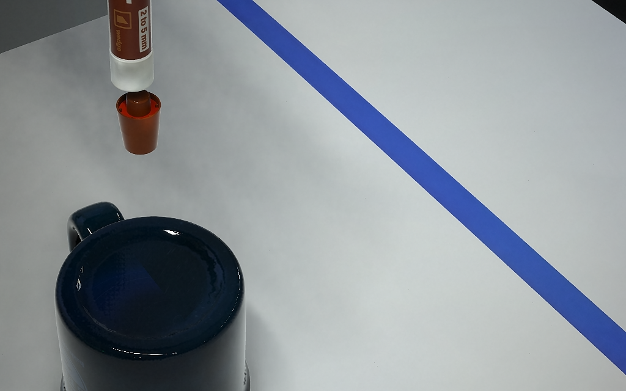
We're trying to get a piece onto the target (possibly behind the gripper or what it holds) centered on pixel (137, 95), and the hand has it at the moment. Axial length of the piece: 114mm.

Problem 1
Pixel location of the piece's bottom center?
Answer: [132, 78]
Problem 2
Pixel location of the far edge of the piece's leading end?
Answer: [131, 65]
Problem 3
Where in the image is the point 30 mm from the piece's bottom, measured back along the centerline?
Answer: [130, 20]
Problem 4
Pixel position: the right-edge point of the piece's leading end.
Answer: [153, 77]
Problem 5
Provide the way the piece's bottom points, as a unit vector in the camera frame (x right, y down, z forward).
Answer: [-0.08, 0.70, 0.71]
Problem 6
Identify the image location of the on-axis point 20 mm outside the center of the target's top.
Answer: [135, 57]
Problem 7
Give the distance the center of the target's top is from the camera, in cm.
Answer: 48.4 cm
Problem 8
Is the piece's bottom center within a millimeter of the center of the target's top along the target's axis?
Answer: no
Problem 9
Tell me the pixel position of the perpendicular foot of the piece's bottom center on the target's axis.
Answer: [137, 82]
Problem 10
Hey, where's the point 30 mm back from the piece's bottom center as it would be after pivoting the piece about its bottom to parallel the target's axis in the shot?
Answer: [128, 20]
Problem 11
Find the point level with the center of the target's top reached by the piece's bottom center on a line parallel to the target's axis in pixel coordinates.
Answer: [133, 90]
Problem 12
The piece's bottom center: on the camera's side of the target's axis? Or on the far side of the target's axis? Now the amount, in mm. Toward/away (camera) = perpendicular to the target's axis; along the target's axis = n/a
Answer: far side, 2.8 mm
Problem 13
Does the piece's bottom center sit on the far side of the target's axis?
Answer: yes
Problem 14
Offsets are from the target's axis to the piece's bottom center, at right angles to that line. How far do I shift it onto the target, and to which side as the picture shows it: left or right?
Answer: 1.9 mm to the right
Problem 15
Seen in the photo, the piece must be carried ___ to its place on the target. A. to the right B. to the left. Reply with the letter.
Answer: A
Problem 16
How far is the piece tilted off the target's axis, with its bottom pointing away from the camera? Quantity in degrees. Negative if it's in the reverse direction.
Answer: 1
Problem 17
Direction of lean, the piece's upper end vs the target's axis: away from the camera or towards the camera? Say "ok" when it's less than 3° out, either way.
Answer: ok
